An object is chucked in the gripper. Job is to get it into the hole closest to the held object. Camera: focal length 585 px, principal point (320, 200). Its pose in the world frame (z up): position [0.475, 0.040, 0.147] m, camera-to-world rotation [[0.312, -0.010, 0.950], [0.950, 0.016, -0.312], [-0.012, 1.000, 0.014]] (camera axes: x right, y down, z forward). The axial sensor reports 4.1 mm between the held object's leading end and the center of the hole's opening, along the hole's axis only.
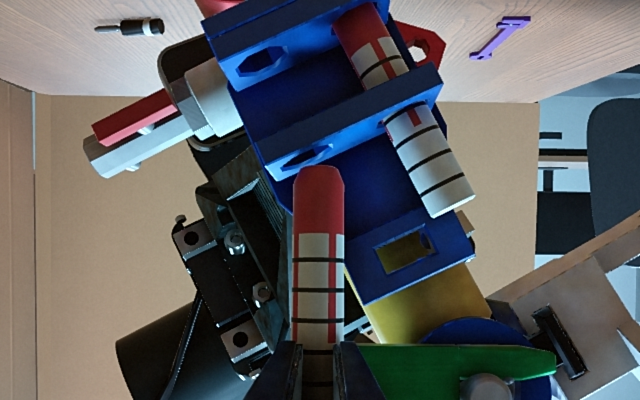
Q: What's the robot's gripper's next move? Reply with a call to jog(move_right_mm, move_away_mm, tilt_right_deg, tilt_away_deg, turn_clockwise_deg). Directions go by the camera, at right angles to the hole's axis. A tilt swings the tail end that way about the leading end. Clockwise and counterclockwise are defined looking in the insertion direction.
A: jog(-1.2, 6.5, 26, 2, 0)

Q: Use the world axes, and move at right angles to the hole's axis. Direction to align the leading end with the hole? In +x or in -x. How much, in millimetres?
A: +x, 6 mm

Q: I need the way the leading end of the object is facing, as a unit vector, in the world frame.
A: [0.15, -0.05, -0.99]

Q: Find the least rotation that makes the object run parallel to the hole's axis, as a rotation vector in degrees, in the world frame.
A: [-24, 8, -4]

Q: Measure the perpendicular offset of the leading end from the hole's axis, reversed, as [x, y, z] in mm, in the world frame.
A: [5.9, -2.5, 1.3]
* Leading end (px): (318, 168)
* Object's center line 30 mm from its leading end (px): (317, 341)
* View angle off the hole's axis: 78 degrees
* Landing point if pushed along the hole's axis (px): (309, 148)
